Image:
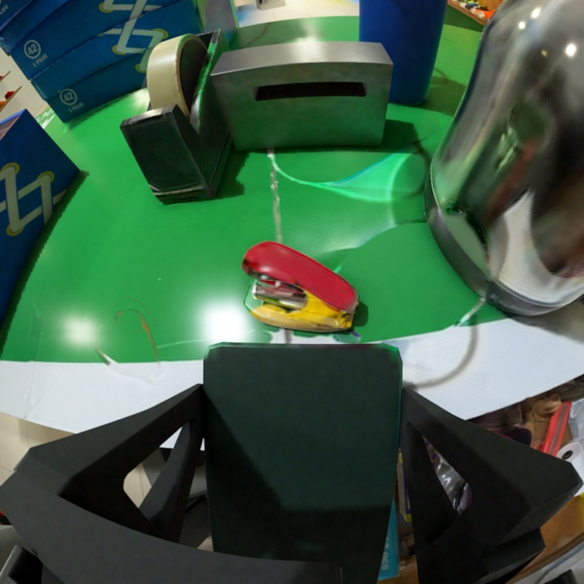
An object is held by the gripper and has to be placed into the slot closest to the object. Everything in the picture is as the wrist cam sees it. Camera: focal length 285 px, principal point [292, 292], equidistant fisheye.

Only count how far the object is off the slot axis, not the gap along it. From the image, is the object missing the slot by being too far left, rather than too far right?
Yes

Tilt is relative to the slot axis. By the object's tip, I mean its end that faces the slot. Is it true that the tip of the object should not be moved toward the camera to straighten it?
Yes
